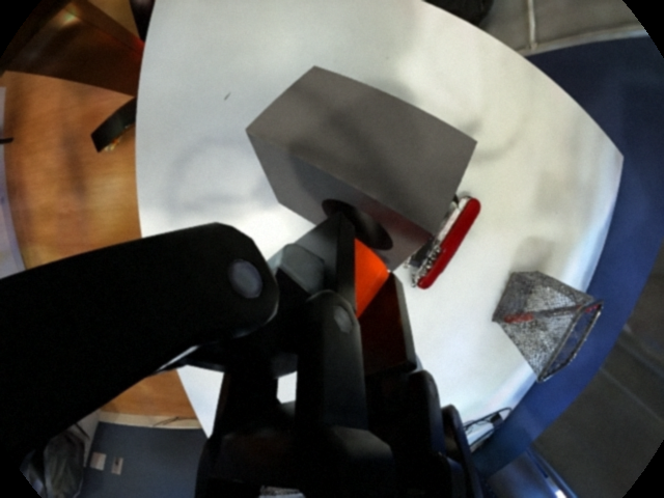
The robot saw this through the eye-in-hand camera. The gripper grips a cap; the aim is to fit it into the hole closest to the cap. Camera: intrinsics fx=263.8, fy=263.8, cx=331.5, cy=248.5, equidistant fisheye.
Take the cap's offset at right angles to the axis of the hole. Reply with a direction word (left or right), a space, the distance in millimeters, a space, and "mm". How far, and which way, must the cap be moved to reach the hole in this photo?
left 5.5 mm
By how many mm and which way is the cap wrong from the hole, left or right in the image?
5.5 mm right
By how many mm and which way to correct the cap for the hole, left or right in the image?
5.5 mm left
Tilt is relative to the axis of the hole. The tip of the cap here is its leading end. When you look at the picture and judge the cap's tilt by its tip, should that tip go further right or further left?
The tip should go further left.
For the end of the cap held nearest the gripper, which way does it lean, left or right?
left
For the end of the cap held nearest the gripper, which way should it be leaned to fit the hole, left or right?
right
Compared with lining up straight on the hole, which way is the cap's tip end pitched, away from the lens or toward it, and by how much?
Away from the lens, 1.8°
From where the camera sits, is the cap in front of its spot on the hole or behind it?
behind
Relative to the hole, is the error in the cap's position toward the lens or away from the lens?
Away from the lens
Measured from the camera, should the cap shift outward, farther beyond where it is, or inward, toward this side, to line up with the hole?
Inward
